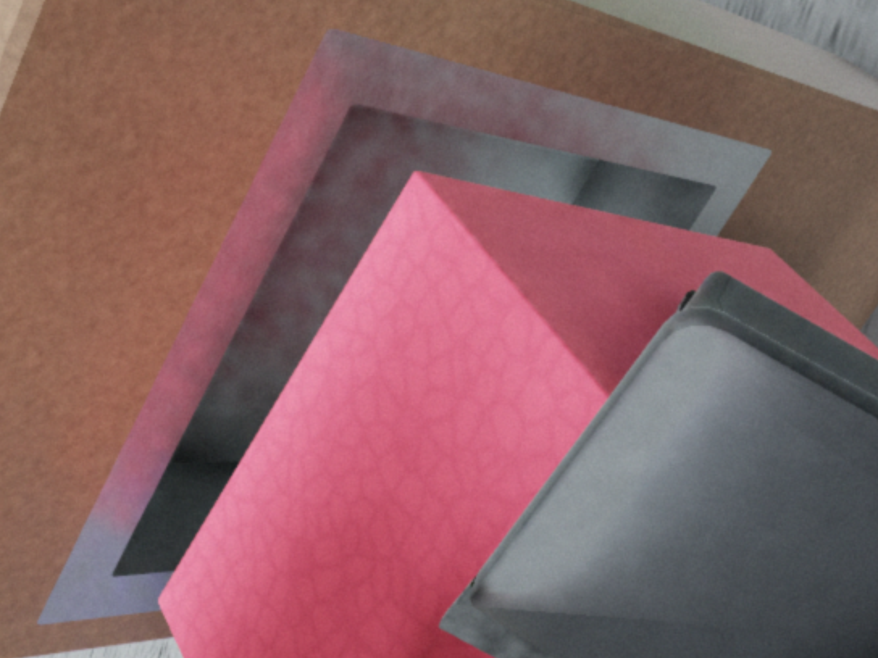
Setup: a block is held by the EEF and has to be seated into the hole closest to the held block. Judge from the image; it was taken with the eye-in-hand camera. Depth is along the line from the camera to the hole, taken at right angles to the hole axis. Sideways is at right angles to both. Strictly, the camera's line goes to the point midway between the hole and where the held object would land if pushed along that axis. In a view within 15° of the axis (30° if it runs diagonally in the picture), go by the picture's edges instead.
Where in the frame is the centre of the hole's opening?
(434, 368)
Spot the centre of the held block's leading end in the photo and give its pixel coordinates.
(479, 413)
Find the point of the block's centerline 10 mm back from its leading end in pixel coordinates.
(525, 475)
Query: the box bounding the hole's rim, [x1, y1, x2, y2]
[110, 102, 717, 577]
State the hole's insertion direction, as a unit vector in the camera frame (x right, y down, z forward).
[-0.53, -0.57, 0.63]
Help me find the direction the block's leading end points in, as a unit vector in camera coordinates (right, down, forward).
[-0.47, -0.61, 0.64]
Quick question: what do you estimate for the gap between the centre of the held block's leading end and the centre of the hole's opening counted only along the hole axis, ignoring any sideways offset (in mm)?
9
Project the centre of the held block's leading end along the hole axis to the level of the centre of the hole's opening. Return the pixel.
(436, 364)
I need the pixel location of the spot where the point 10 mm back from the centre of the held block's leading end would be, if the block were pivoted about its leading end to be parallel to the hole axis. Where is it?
(530, 472)
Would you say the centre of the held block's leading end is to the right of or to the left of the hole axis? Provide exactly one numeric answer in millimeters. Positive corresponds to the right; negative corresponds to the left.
0
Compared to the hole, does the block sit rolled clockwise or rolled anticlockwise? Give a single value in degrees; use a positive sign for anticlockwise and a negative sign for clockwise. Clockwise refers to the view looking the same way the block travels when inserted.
0
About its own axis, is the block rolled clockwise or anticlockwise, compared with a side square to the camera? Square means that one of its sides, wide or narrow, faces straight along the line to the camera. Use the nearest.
anticlockwise
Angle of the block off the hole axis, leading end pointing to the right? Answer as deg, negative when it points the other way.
4
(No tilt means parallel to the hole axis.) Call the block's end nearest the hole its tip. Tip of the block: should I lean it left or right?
Left.
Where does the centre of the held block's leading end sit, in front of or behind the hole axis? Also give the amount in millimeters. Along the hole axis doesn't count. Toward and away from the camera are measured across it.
0 mm
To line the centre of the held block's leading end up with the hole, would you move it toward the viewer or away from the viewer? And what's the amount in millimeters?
0 mm
